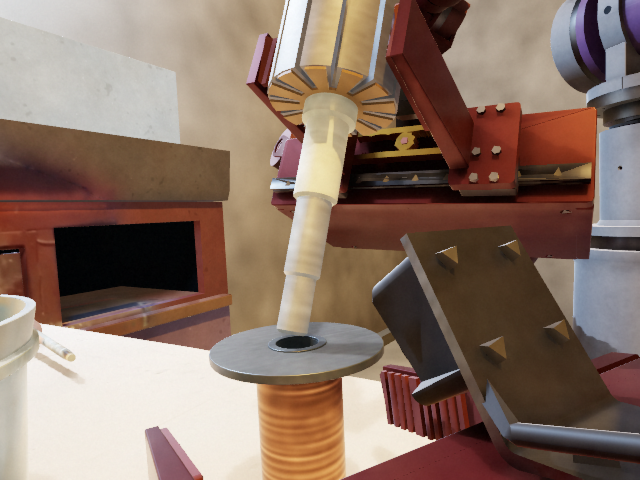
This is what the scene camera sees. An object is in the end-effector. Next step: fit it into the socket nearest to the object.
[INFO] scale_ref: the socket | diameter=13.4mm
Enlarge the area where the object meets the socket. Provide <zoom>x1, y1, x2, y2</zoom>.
<zoom>210, 230, 360, 380</zoom>
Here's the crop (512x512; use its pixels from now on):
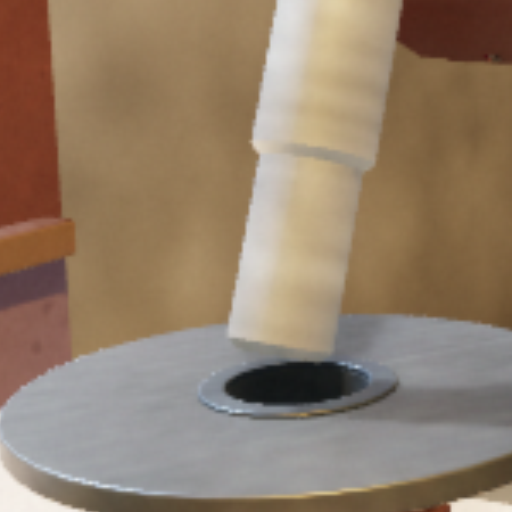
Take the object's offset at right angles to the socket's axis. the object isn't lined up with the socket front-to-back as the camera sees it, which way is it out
forward, toward the camera
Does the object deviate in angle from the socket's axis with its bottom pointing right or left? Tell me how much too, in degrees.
13° left
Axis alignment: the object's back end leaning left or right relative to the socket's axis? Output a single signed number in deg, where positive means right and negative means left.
+13
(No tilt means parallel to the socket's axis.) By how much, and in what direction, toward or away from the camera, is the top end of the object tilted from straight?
14° away from the camera
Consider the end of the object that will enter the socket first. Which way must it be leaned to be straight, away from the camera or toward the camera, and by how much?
Away from the camera, 14°
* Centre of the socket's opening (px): [297, 382]
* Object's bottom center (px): [278, 355]
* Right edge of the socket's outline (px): [370, 377]
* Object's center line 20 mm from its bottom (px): [315, 143]
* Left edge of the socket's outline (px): [224, 387]
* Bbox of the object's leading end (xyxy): [225, 346, 330, 364]
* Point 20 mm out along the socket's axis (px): [287, 172]
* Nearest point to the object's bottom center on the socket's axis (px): [296, 346]
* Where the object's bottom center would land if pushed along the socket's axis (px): [280, 391]
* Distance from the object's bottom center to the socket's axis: 3.1 mm
